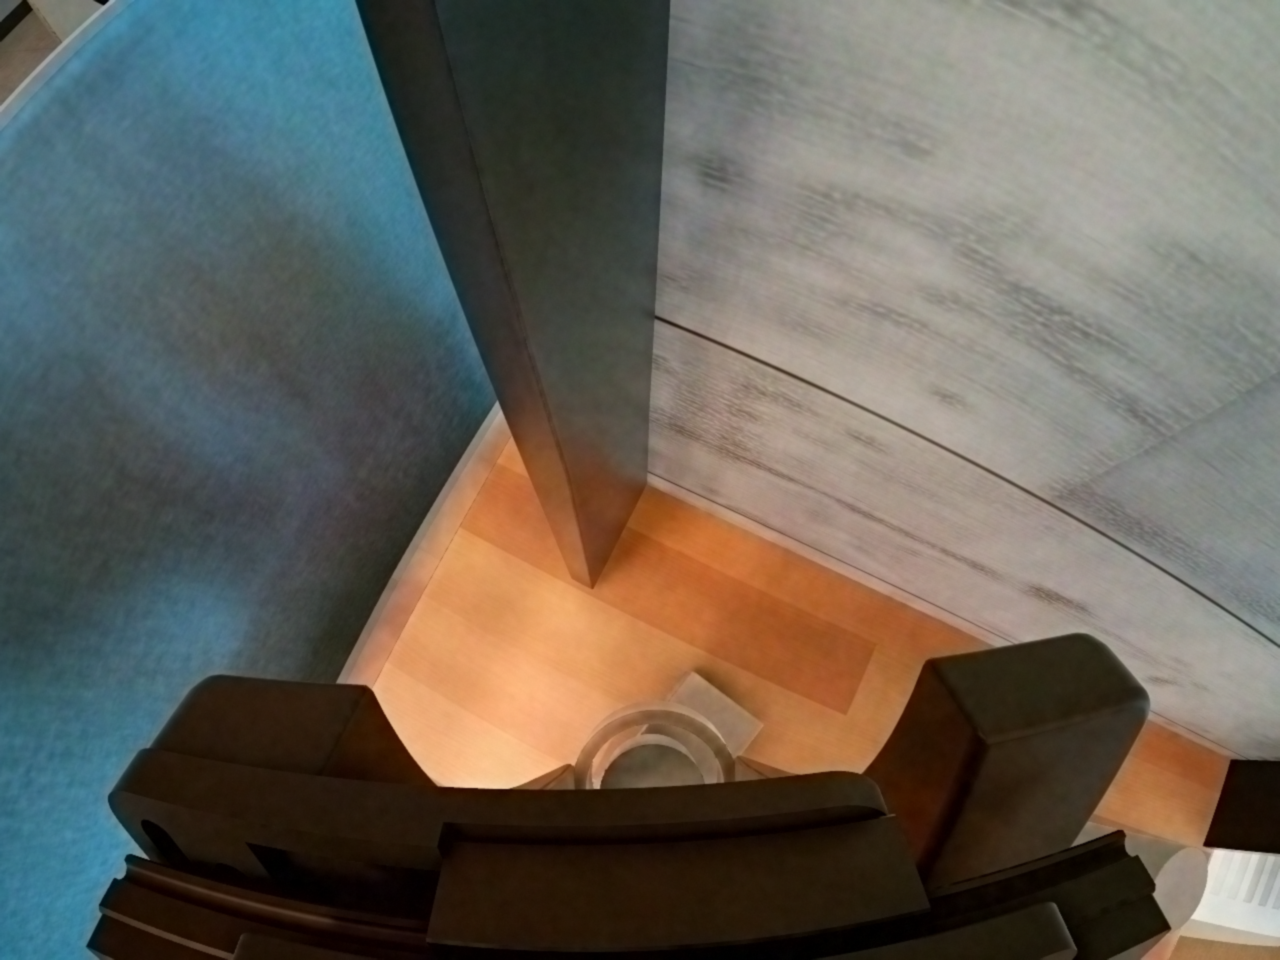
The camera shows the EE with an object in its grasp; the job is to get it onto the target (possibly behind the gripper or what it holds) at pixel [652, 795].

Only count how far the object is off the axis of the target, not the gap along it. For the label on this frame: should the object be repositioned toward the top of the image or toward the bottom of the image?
Bottom
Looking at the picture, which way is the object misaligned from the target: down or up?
Up
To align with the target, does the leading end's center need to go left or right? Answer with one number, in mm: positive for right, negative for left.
-0.4
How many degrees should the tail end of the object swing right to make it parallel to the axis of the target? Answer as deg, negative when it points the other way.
0.3
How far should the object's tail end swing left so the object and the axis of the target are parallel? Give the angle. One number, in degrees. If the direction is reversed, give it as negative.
-0.3
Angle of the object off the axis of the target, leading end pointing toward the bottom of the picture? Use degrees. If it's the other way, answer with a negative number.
-5.8
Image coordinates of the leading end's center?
(654, 773)
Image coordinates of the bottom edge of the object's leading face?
(654, 842)
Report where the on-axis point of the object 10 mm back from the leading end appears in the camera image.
(655, 783)
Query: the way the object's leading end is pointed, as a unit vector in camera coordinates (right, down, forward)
[0.01, 0.20, 0.98]
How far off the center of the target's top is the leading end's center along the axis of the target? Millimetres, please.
Hard to tell from nearly end-on: roughly 0 to 12 mm. A side view would settle it.
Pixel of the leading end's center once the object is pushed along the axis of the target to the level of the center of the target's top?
(654, 771)
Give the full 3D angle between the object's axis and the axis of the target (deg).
5.8 degrees
